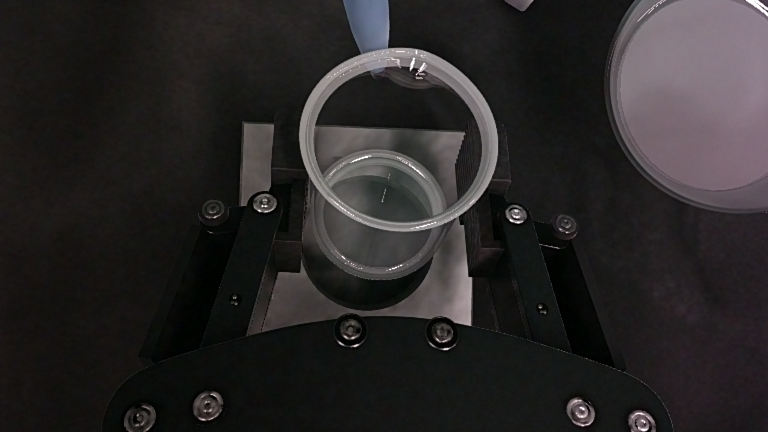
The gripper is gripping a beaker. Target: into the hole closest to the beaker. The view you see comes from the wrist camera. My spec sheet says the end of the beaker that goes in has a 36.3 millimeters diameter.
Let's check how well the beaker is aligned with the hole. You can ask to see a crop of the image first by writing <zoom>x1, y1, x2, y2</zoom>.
<zoom>210, 80, 540, 410</zoom>
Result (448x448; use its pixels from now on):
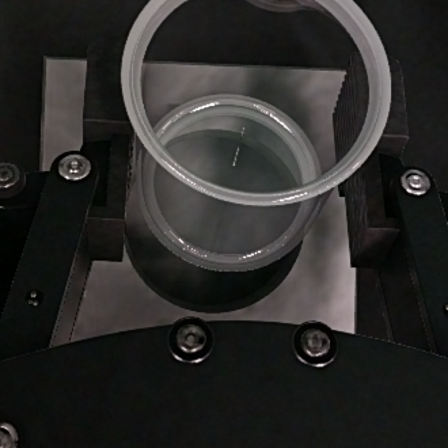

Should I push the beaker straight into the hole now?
No. Swing the beaker's rear end 17° down in the image, pivoting on its leading end. Shift the beaker 2.4 mm left and 7.3 mm down in the image. Then guide it straight in.

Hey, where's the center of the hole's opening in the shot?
(214, 220)

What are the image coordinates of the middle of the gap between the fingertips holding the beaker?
(240, 91)

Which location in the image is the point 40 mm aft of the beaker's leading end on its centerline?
(252, 96)

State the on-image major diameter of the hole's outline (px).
184 px

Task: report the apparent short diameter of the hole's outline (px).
182 px

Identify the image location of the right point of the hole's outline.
(305, 220)

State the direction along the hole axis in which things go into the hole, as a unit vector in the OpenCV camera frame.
[-0.08, 0.04, 1.00]

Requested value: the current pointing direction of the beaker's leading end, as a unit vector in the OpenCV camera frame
[-0.10, 0.33, 0.94]

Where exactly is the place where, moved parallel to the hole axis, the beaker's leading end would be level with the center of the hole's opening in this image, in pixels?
(225, 185)
